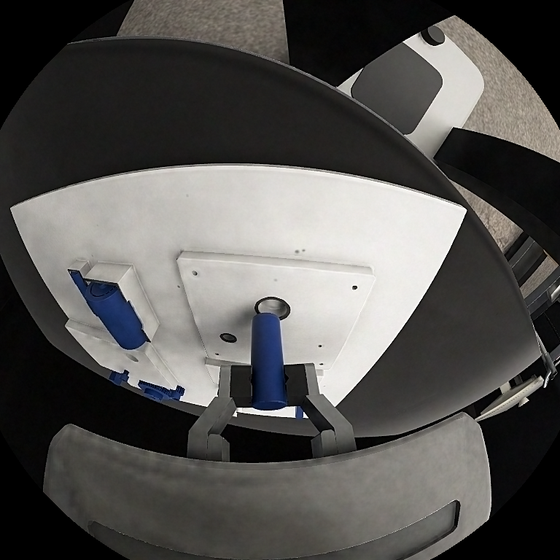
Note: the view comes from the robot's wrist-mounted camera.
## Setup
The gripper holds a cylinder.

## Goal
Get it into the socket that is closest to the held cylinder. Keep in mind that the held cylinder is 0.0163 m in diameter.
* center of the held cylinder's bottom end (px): [265, 320]
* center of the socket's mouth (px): [272, 309]
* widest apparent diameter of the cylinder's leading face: 28 px
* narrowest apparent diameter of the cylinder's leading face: 17 px
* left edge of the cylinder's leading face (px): [251, 320]
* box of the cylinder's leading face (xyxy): [251, 311, 279, 329]
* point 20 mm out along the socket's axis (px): [269, 336]
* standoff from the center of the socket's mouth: 10.6 mm
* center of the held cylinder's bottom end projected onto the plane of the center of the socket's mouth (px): [267, 307]
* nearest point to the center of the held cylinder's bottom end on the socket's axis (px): [270, 323]

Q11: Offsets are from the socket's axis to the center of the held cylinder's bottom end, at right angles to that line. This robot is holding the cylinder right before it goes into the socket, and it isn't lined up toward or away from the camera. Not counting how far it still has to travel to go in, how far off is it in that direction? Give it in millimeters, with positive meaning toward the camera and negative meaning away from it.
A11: +1.6 mm

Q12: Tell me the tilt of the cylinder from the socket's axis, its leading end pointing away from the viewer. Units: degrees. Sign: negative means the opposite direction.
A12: 0

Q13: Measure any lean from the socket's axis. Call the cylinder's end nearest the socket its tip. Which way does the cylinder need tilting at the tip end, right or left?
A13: Right

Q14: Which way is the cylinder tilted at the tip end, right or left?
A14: Left
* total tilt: 7 degrees
